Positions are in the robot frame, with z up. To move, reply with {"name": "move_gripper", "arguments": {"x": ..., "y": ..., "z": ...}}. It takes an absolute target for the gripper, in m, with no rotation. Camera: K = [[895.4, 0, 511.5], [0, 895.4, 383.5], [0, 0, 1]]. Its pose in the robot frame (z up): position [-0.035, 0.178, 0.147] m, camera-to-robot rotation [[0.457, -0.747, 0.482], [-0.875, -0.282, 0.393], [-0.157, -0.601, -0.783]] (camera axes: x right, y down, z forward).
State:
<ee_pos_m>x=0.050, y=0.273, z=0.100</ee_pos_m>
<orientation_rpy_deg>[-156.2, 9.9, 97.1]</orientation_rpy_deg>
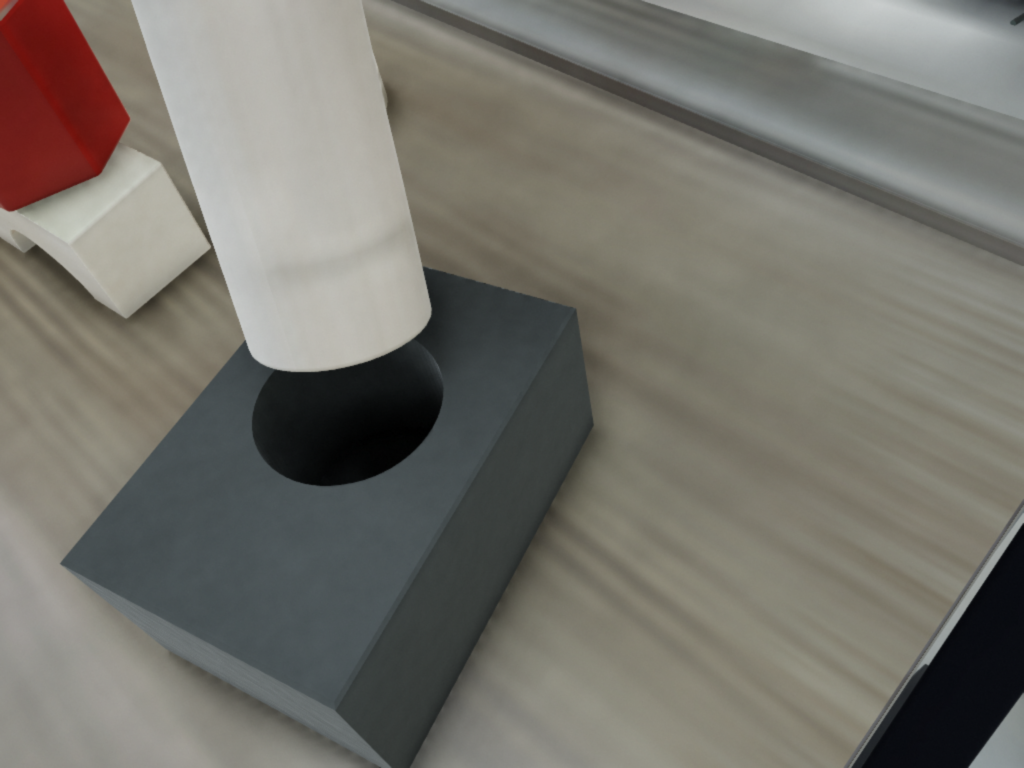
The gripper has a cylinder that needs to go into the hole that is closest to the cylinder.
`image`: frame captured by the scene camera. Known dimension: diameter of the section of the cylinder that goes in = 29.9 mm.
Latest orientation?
[-156.2, 9.9, 97.1]
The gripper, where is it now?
x=0.050, y=0.273, z=0.100
